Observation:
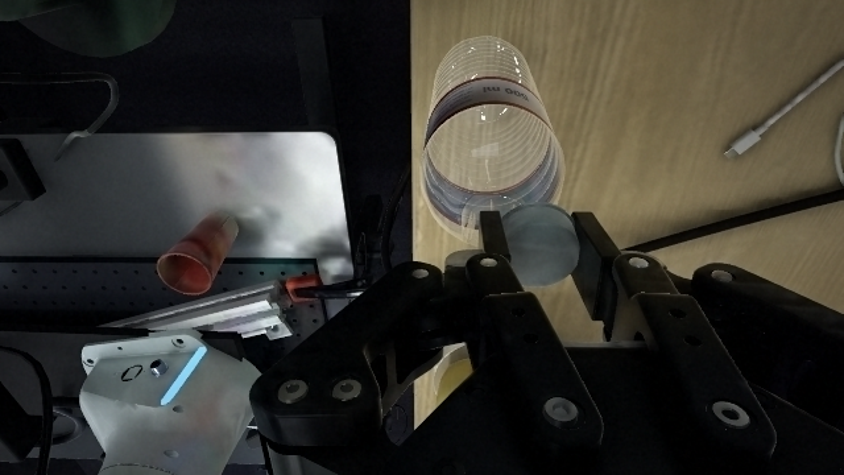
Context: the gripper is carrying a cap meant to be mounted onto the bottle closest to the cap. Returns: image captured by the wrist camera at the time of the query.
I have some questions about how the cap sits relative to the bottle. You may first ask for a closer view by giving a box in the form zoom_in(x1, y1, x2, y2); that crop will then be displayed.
zoom_in(420, 150, 670, 400)
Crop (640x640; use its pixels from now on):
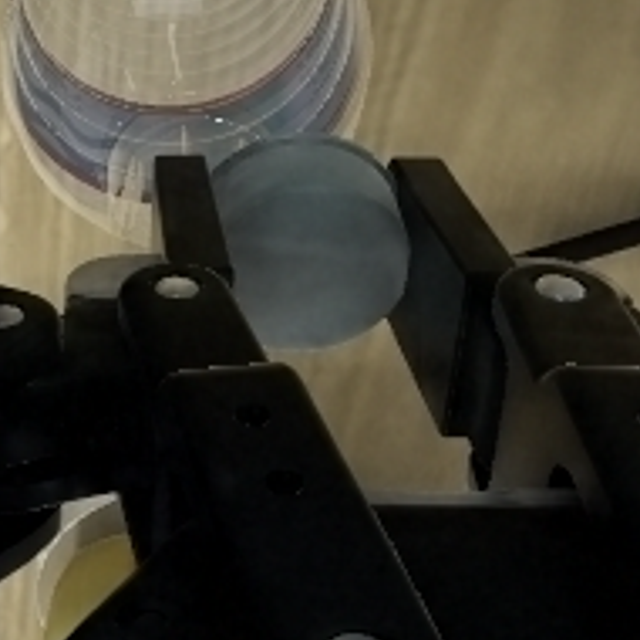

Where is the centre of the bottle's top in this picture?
x=198, y=224

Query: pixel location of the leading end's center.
x=293, y=223

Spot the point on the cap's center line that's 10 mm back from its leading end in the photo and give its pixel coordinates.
x=304, y=266

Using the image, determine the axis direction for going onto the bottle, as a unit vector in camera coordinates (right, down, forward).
[0.07, -0.57, 0.82]

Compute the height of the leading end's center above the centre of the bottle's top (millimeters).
2 mm

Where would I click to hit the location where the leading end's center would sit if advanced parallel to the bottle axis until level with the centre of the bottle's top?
x=291, y=213

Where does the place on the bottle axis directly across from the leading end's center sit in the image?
x=198, y=234

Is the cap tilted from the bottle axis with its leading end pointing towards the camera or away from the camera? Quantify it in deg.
away, 1 degree
